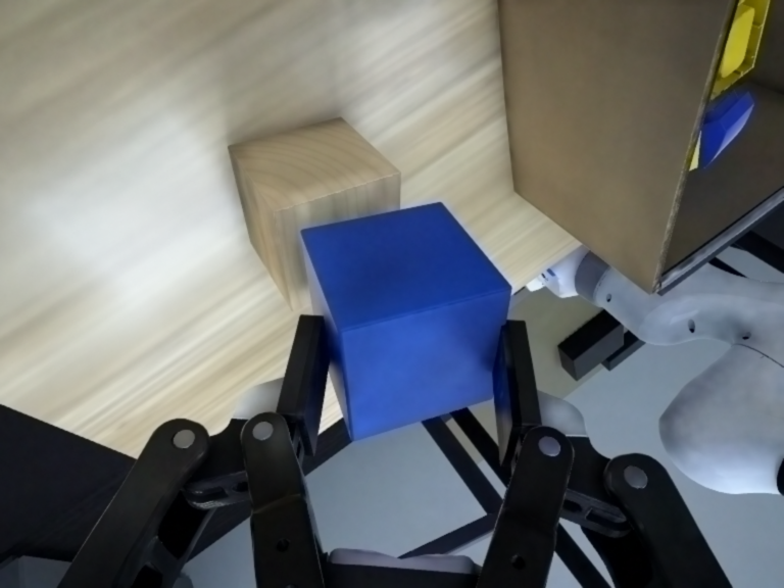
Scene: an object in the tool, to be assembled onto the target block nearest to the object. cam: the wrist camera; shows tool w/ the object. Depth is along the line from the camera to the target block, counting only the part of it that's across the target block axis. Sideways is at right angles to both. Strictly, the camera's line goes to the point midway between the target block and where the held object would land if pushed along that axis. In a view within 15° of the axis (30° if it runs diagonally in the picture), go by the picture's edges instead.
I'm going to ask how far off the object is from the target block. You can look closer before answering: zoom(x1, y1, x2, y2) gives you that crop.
zoom(190, 80, 560, 450)
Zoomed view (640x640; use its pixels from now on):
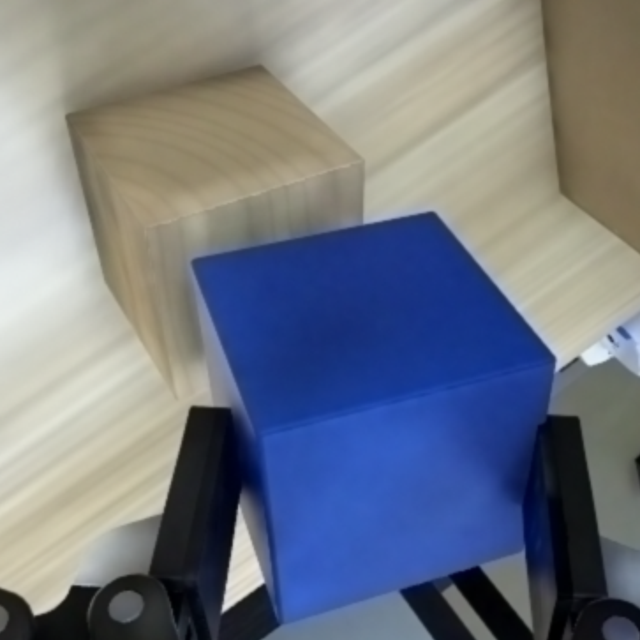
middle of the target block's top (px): (267, 286)
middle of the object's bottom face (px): (321, 333)
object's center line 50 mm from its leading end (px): (408, 498)
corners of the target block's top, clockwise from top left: (142, 228), (367, 157), (362, 331), (176, 404)
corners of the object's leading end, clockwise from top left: (188, 256), (435, 207), (425, 393), (219, 445)
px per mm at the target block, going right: 4.4
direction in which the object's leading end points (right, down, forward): [-0.33, -0.61, 0.72]
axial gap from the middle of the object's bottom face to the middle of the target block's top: 19.1 mm
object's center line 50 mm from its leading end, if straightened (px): (454, 496)
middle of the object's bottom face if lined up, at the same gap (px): (307, 337)
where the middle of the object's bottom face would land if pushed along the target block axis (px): (280, 283)
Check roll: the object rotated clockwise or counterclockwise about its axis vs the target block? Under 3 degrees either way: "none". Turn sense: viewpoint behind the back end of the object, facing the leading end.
none
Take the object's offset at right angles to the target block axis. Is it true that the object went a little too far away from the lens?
Yes
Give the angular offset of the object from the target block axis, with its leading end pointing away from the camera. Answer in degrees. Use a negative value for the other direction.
10
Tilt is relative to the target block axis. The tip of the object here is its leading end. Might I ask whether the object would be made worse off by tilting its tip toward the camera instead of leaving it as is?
No
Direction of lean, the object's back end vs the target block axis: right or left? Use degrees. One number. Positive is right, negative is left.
-8
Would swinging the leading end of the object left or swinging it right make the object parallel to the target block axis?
left
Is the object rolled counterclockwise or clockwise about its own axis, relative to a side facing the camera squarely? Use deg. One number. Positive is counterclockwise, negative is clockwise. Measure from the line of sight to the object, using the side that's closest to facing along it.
-19
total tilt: 12 degrees
